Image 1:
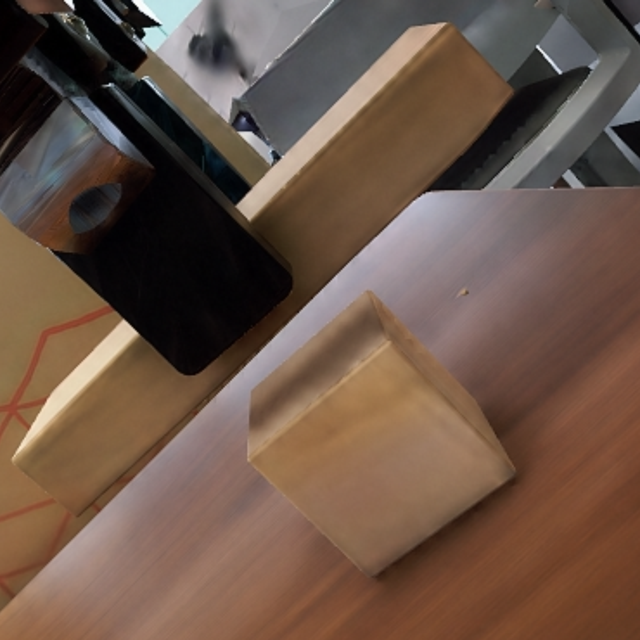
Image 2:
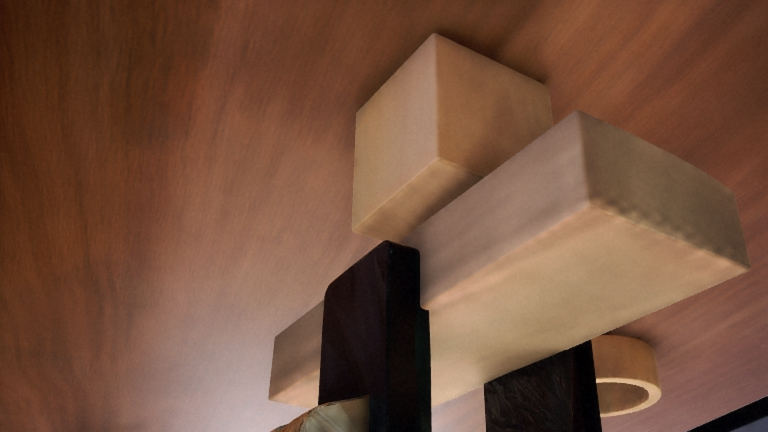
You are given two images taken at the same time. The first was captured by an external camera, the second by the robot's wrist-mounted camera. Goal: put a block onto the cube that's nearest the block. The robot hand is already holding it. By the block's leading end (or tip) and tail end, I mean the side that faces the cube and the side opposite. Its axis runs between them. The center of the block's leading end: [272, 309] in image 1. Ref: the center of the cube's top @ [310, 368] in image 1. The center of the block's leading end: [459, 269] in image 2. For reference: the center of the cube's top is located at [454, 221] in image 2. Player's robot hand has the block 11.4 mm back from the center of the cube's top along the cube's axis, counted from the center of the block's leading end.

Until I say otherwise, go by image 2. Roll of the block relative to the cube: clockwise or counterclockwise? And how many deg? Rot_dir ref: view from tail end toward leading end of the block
1 deg counterclockwise
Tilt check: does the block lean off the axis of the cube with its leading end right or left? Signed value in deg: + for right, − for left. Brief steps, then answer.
Leading end at [459, 269]
10 mm back along its center line: [461, 322]
If it were straight, that would be at [461, 322]
The difference has a component of 0.6 px left
At about 5.98 px/mm, that's 0.6 / 5.98 = 0.1 mm
Its tail end leans asin(0.1 / 10) = 1° that way, so its leading end points right
So: 1
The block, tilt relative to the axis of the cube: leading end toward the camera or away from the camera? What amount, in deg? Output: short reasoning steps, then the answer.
If it were straight, the block would be seen about 62° from end-on
It's seen about 63° from end-on
Its tail end leans 63 - 62 = 1° away from the camera, so its leading end points toward the camera
So: 1 deg toward
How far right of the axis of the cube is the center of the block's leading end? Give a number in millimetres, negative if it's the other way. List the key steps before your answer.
Leading end at [459, 269], cube at [454, 221]
Gap along the axis ≈ 11.4 mm
Pushed straight on, it lands at [457, 213]
Its miss has a component of 3.4 px right
Scale that way ≈ 5.48 px/mm
Offset = 3.4 / 5.48 = 0.6 mm
So: 0.6
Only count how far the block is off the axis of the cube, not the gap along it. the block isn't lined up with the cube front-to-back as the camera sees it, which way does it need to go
back, away from the camera
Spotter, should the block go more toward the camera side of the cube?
No
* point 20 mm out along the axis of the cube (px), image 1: [224, 284]
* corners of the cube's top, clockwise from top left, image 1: [247, 391], [369, 284], [391, 339], [243, 462]
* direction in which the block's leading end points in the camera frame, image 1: [0.73, 0.67, 0.16]
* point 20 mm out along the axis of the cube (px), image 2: [458, 320]
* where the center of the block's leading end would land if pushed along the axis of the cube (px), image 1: [320, 356]
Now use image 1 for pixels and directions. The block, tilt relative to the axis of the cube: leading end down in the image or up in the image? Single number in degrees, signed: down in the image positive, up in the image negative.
-1
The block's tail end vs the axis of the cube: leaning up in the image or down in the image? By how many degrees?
1 deg down
